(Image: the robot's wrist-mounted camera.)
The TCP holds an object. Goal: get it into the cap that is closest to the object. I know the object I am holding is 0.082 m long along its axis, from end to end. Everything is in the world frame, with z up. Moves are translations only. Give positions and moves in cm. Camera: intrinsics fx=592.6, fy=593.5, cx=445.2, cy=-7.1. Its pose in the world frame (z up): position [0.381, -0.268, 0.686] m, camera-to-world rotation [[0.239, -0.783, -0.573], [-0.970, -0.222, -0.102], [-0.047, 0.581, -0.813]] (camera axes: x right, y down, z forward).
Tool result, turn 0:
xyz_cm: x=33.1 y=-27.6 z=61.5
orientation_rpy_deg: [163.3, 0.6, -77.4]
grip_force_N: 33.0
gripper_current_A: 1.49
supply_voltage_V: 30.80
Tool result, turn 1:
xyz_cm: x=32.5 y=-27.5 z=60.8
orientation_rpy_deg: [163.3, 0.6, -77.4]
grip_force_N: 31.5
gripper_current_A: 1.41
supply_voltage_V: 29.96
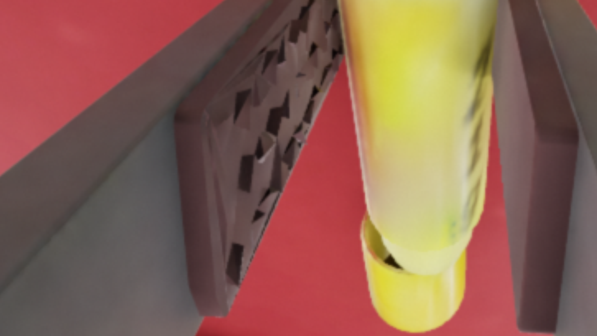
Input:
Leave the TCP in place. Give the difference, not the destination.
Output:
x=0.0 y=0.0 z=0.0
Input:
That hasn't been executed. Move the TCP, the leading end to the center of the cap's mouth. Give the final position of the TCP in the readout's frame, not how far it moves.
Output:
x=32.2 y=-27.2 z=60.4
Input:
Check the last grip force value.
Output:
31.5 N
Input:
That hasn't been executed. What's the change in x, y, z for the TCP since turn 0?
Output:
x=-0.6 y=0.1 z=-0.7
